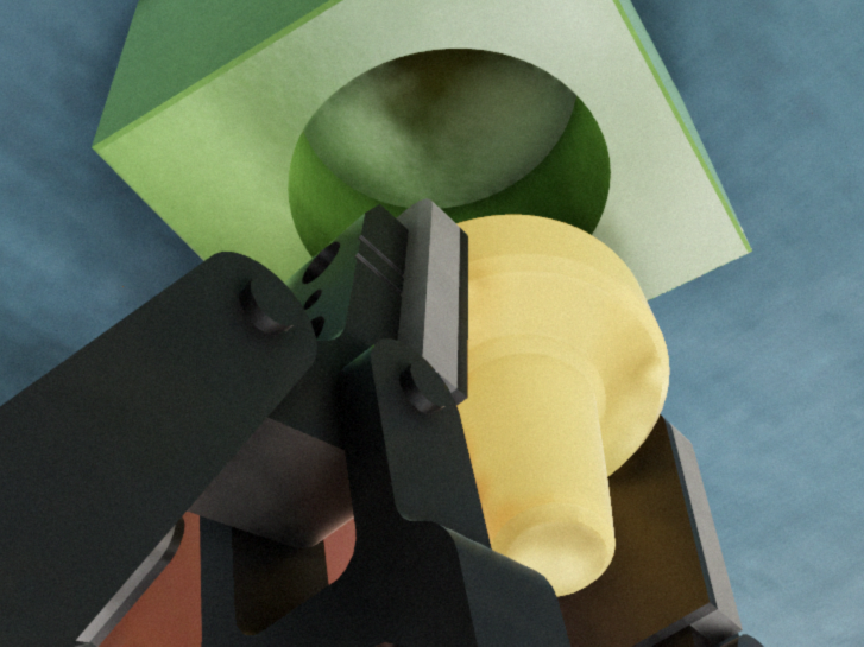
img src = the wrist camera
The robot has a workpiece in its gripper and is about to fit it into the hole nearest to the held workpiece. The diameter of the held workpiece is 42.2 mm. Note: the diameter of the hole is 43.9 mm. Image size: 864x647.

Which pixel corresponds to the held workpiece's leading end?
[504, 341]
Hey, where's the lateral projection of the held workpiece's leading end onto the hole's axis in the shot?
[454, 225]
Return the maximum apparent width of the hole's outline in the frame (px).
323 px
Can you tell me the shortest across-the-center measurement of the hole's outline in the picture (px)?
263 px
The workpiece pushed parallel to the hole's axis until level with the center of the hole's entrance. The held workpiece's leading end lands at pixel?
[498, 309]
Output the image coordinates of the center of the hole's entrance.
[450, 194]
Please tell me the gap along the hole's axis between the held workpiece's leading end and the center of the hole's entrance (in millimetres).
7.2 mm
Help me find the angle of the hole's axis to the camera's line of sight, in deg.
35°
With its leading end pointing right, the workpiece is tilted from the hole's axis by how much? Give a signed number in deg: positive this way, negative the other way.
0
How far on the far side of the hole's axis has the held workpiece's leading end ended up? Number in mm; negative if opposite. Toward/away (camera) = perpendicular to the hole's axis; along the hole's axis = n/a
22.0
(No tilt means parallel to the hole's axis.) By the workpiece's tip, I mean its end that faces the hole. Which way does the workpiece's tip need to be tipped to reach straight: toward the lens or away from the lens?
Toward the lens, by 10°.
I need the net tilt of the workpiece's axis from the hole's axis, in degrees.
10°
